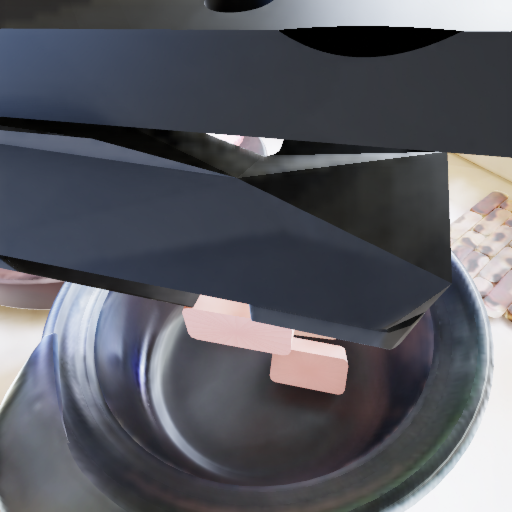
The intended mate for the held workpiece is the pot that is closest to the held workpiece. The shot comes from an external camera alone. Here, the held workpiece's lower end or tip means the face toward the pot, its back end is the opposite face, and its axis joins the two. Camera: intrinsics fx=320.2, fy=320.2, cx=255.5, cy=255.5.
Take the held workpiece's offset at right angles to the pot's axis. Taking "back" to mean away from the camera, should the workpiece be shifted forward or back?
back
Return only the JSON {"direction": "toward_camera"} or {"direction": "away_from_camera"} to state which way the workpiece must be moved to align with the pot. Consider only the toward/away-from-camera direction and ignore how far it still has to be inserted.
{"direction": "away_from_camera"}
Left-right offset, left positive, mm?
6.7 mm
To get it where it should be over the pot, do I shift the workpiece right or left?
right
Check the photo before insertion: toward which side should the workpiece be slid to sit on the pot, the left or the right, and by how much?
The right, 6.7 mm
